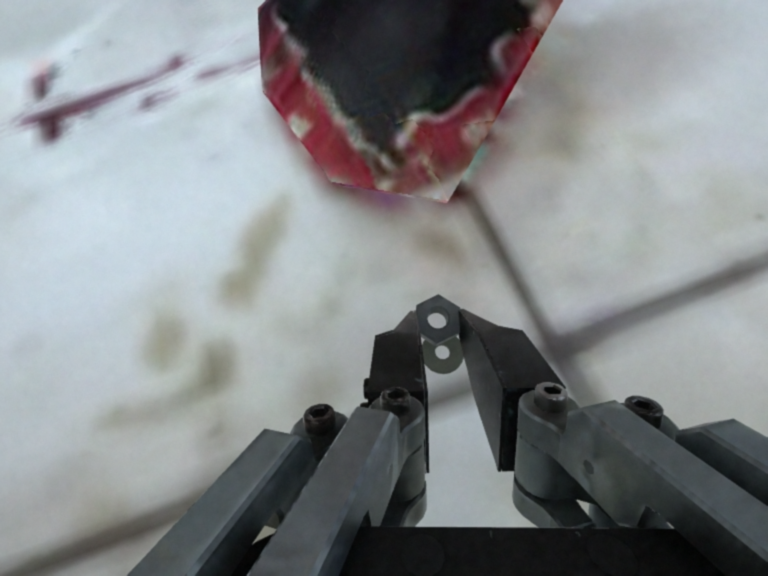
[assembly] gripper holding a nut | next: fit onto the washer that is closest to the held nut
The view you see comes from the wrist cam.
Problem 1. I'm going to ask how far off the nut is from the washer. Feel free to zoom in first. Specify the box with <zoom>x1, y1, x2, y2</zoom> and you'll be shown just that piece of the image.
<zoom>360, 270, 510, 420</zoom>
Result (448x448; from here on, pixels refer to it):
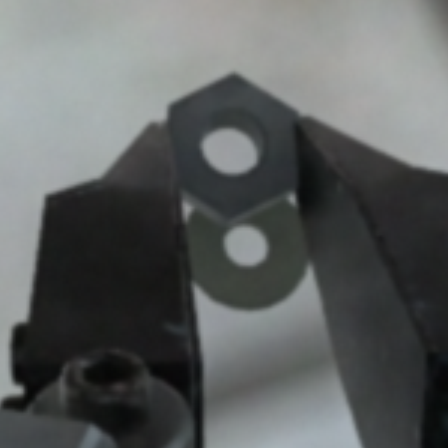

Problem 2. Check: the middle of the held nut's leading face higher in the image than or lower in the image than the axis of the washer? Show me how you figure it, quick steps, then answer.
Lower end at (227, 157), washer at (246, 243)
Gap along the axis ≈ 8.1 mm
Pushed straight on, it lands at (222, 175)
Its miss has a component of 68.8 px up in the image
Scale that way ≈ 7.84 px/mm
Offset = 68.8 / 7.84 = 8.8 mm
Answer: higher

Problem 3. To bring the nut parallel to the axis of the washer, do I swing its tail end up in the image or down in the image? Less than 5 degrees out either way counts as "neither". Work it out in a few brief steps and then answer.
Lower end at (227, 157)
10 mm back along its center line: (234, 138)
If it were straight, that would be at (234, 133)
The difference has a component of 5.5 px down in the image
At about 8.6 px/mm, that's 5.5 / 8.6 = 0.6 mm
Its tail end leans asin(0.6 / 10) = 3° that way, so its lower end points up in the image
Answer: neither
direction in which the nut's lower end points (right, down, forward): [0.06, 0.30, 0.95]
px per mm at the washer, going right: 8.1
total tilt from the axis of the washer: 4 degrees
